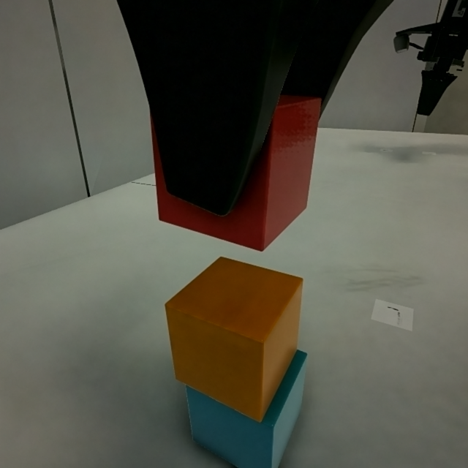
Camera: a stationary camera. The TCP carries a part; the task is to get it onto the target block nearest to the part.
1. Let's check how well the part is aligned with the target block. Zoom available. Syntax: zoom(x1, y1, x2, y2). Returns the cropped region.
zoom(100, 160, 340, 400)
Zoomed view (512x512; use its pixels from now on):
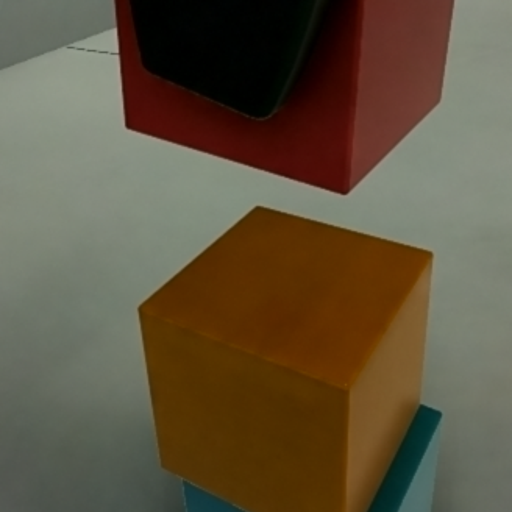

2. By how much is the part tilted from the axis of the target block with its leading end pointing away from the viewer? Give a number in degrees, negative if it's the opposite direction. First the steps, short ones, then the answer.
If it were straight, the part would be seen about 67° from end-on
It's seen about 66° from end-on
Its tail end leans 67 - 66 = 1° toward the viewer, so its leading end points away from the viewer
Answer: +1

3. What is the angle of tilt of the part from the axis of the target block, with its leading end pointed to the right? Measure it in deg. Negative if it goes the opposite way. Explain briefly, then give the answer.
Leading end at (291, 116)
10 mm back along its center line: (293, 61)
If it were straight, that would be at (291, 61)
The difference has a component of 2.7 px to the right
At about 6.01 px/mm, that's 2.7 / 6.01 = 0.4 mm
Its tail end leans asin(0.4 / 10) = 2° that way, so its leading end points to the left
Answer: -2

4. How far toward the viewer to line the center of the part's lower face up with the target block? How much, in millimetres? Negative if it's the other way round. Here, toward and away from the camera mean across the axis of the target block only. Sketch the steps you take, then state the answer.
Leading end at (291, 116), target block at (293, 277)
Gap along the axis ≈ 28.5 mm
Pushed straight on, it lands at (293, 254)
Its miss has a component of 22.8 px away from the viewer
Scale that way ≈ 3.12 px/mm
Offset = 22.8 / 3.12 = 7.3 mm
Answer: +7.3
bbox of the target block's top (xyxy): [133, 202, 436, 389]
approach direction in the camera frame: [0.02, 0.90, 0.44]
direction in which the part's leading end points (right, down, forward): [-0.03, 0.89, 0.46]
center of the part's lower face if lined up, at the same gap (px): (291, 133)
